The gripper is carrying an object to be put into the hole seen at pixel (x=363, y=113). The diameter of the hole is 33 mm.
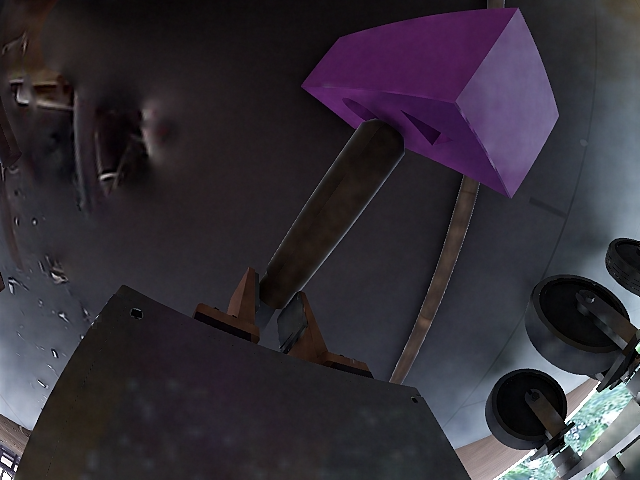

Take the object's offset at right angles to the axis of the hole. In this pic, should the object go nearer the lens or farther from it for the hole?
Farther
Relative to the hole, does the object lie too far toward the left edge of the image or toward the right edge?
It lies too far toward the right edge.
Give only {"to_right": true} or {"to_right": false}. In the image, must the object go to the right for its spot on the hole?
{"to_right": false}
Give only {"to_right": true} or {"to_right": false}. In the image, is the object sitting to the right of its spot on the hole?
{"to_right": true}
